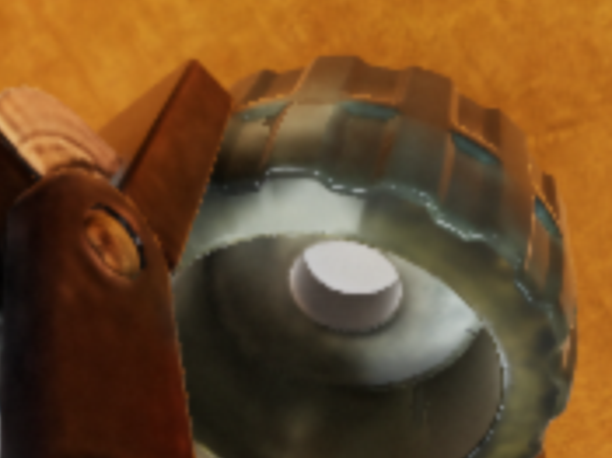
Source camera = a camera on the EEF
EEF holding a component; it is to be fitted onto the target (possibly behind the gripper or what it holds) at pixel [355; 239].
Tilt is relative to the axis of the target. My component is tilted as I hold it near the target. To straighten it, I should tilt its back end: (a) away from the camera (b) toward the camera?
b
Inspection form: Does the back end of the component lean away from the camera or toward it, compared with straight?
The back end leans 4° away from the camera.
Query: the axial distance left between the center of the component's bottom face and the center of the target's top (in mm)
2.3 mm
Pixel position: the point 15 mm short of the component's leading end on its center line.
[338, 310]
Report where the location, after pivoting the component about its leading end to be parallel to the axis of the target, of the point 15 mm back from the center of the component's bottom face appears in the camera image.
[338, 303]
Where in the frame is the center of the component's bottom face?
[355, 248]
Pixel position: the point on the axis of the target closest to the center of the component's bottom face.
[352, 246]
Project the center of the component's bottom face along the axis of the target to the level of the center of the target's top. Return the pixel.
[357, 241]
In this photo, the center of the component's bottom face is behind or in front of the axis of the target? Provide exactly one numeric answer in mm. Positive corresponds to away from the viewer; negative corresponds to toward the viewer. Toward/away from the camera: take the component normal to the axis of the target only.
0.3
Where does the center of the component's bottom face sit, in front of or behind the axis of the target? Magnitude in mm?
Behind, 0.3 mm
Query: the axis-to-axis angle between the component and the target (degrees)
4 deg
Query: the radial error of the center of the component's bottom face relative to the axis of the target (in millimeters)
0.6 mm
